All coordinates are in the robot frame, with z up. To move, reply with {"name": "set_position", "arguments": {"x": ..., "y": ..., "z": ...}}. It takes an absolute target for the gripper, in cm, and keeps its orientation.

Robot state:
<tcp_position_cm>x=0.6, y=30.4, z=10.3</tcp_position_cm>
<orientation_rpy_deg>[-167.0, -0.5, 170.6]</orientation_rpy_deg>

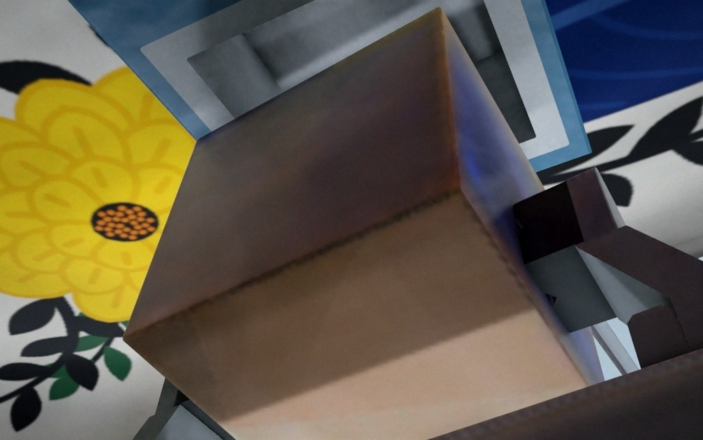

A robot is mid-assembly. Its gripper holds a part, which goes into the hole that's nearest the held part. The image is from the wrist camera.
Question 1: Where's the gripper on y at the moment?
30.4
